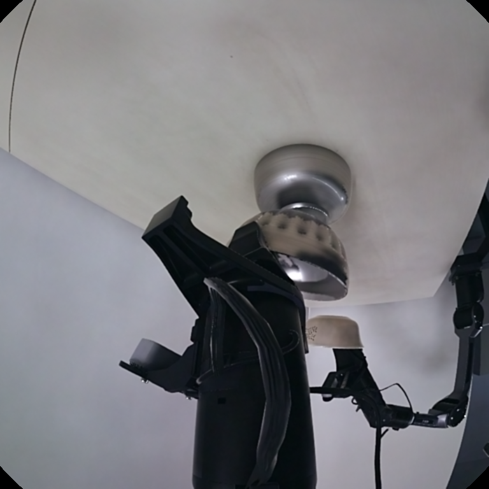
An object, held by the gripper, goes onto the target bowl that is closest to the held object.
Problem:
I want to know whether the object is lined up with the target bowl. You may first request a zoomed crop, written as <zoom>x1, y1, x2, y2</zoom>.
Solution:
<zoom>250, 170, 380, 300</zoom>
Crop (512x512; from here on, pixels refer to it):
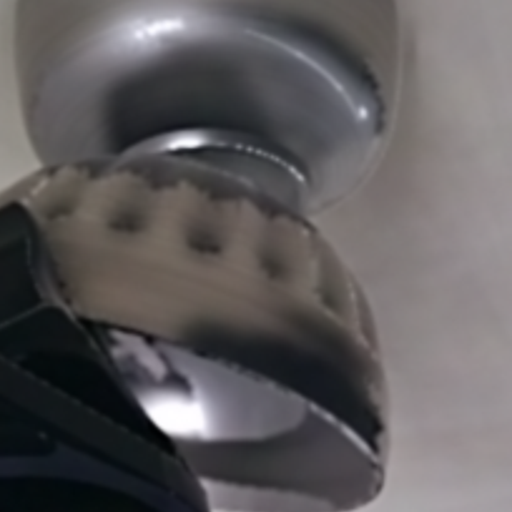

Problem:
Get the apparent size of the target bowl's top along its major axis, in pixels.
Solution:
204 px

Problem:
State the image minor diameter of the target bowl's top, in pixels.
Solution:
105 px

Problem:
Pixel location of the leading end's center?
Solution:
(191, 220)

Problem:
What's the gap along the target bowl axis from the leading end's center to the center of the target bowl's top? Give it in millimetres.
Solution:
16.9 mm

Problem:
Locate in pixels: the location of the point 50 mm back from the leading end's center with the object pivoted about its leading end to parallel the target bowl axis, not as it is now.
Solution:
(186, 382)

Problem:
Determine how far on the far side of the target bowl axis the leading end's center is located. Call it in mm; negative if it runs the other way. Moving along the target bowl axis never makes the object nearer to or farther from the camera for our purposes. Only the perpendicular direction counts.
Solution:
-18.2

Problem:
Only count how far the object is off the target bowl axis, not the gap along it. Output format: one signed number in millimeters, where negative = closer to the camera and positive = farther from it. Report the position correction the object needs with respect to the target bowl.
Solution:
18.2

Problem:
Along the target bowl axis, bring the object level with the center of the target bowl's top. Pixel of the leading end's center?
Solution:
(192, 172)

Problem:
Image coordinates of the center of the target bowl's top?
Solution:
(208, 203)

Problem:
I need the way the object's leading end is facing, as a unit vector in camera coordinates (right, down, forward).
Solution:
[0.35, -0.87, 0.36]

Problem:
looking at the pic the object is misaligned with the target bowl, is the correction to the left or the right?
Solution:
to the right

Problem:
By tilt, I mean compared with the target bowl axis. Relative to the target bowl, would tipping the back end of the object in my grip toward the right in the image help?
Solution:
Yes

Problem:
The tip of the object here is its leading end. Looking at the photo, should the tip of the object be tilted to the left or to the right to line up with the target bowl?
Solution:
To the left.

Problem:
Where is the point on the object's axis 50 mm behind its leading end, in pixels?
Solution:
(144, 375)

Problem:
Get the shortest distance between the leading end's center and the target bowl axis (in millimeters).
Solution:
19.0 mm
